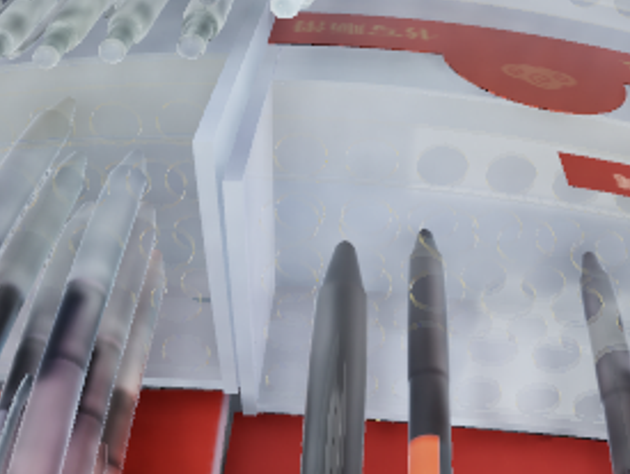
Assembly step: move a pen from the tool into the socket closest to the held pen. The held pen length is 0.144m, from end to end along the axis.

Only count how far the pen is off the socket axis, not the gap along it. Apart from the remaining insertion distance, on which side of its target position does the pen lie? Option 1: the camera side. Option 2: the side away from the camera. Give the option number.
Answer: 1
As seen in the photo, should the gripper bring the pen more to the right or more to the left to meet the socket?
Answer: It should bring it more to the right.
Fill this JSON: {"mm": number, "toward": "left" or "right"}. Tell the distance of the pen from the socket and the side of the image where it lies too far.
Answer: {"mm": 4.9, "toward": "left"}
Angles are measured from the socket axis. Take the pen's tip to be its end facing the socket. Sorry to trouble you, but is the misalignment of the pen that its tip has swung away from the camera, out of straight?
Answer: No
